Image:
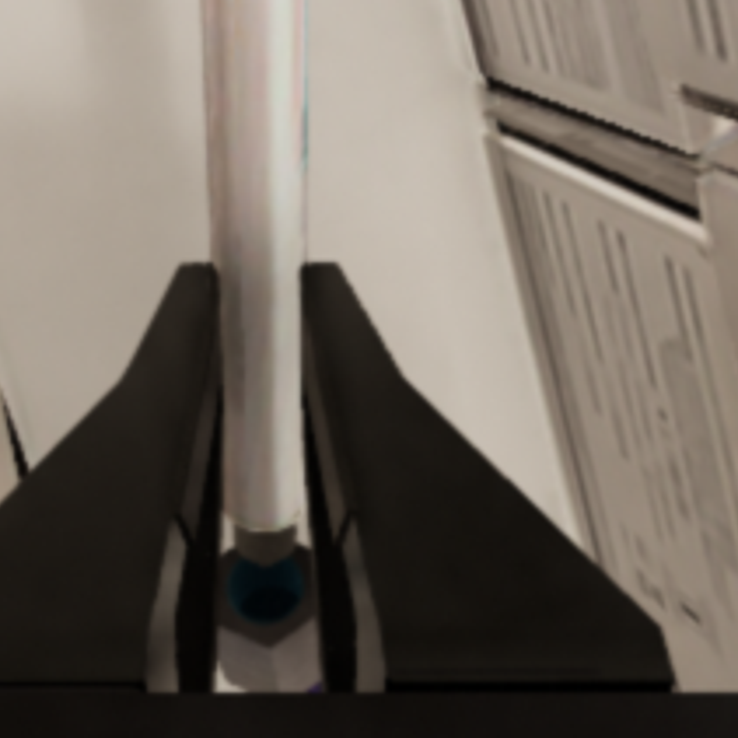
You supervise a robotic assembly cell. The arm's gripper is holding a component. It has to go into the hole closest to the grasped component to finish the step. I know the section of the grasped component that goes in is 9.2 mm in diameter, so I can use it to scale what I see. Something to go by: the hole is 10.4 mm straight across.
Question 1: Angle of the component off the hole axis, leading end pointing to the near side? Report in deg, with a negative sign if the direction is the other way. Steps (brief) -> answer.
If it were straight, the component would be seen about 28° from end-on
It's seen about 42° from end-on
Its rear end leans 42 - 28 = 14° to the far side, so its leading end points to the near side
Answer: 14
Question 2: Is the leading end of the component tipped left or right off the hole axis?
left
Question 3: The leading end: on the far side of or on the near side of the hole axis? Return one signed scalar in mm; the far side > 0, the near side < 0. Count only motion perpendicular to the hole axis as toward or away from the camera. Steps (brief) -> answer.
Leading end at [265, 564], hole at [265, 586]
Gap along the axis ≈ 0.6 mm
Pushed straight in, it lands at [265, 566]
Its miss has a component of 19.3 px to the far side
Scale that way ≈ 6.49 px/mm
Offset = 19.3 / 6.49 = 3.0 mm
Answer: 3.0
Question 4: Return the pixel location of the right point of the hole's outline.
[300, 578]
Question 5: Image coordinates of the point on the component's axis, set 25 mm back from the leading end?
[262, 435]
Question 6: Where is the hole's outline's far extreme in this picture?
[259, 552]
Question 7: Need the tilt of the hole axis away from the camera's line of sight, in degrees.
28°
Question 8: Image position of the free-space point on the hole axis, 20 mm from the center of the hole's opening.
[251, 513]
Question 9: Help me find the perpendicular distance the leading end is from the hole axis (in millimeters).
3.0 mm
